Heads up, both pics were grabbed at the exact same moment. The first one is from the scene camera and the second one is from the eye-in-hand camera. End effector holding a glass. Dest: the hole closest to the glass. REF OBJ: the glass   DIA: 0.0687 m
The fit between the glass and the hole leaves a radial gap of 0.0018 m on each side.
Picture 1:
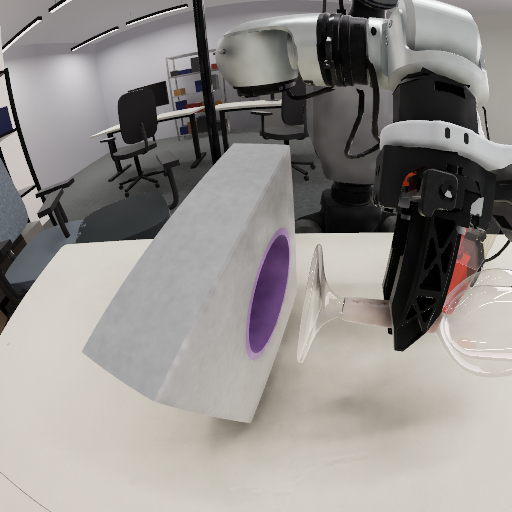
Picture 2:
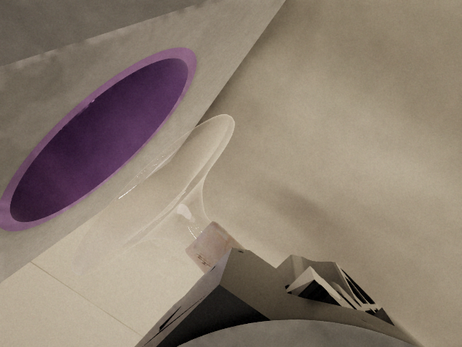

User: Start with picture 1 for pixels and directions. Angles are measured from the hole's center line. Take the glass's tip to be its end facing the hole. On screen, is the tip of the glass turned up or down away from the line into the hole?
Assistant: down
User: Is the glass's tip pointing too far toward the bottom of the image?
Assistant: Yes
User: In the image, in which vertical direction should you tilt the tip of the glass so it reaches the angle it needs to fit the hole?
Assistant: Up
